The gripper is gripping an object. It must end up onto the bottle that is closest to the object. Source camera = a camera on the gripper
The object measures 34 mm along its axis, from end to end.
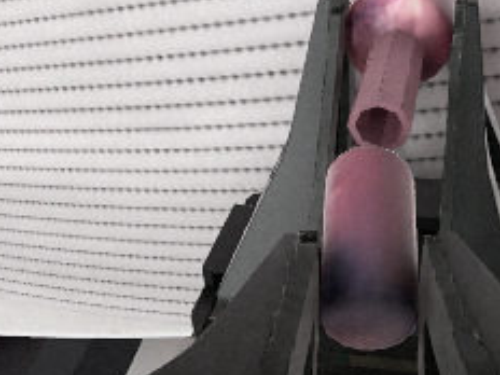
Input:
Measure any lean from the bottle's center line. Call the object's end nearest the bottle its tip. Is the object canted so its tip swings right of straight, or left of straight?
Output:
Left

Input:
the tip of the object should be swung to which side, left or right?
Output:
right

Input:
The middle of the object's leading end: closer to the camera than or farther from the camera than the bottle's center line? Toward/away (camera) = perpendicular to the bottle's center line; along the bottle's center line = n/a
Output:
farther

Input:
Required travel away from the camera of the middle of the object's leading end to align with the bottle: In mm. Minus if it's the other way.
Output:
-4.8

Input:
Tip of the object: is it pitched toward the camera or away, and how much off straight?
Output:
Away, 3°

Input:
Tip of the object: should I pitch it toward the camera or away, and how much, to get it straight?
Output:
Toward, 3°
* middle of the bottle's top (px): [379, 127]
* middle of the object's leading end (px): [369, 180]
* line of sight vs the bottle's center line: 36°

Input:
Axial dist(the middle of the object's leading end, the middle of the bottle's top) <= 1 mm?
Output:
no
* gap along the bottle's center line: 10.2 mm
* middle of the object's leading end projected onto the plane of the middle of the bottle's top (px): [376, 146]
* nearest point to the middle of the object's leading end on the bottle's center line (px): [372, 160]
